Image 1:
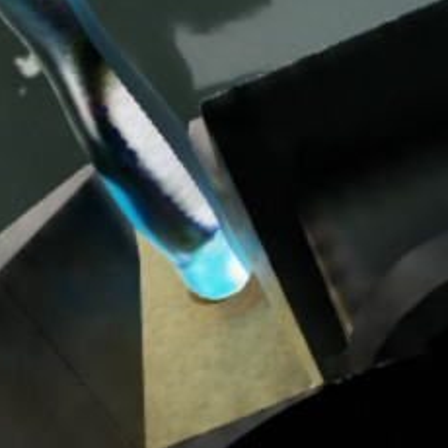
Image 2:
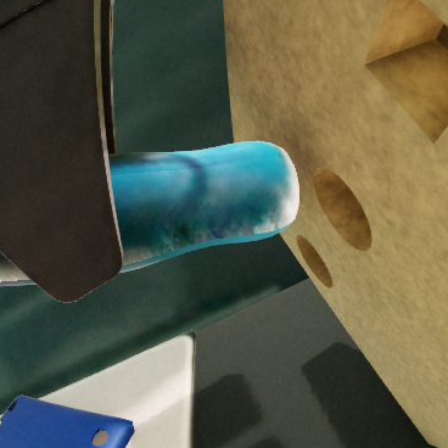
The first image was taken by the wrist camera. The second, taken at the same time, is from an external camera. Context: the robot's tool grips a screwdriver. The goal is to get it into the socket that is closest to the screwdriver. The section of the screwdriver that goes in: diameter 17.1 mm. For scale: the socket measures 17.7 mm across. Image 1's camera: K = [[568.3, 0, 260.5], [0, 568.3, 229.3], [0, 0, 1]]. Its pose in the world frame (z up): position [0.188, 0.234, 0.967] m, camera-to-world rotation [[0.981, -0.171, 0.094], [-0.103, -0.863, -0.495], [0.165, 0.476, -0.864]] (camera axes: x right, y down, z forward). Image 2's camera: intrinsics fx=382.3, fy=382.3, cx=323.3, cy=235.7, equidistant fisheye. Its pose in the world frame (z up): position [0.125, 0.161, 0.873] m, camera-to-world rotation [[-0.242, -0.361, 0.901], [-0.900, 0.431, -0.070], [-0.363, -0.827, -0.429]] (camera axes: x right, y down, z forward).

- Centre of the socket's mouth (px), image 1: (219, 280)
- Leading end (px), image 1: (224, 274)
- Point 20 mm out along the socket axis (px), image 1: (187, 218)
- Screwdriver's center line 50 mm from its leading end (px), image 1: (128, 129)
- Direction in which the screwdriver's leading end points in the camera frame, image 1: [0.28, 0.56, 0.78]
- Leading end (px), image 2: (287, 185)
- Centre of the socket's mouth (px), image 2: (341, 210)
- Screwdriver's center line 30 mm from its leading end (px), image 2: (117, 212)
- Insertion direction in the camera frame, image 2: [0.81, -0.51, 0.30]
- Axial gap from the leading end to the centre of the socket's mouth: 6.5 mm
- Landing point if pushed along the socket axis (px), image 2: (317, 169)
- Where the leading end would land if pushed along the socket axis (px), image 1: (234, 294)
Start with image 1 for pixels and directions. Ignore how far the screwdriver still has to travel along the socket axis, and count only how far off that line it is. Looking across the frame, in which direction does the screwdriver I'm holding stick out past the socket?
To the right.
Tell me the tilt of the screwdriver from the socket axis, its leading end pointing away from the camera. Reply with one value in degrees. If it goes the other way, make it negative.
21
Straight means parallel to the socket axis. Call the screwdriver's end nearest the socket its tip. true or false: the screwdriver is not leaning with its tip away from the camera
false
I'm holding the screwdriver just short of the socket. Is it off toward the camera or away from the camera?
It's off toward the camera.
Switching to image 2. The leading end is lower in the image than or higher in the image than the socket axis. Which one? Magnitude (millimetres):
Higher, 8.8 mm
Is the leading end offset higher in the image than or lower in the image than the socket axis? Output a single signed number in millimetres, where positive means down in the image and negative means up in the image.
-8.8
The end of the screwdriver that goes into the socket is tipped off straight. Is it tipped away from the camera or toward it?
away
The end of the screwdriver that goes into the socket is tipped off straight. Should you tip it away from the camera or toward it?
toward
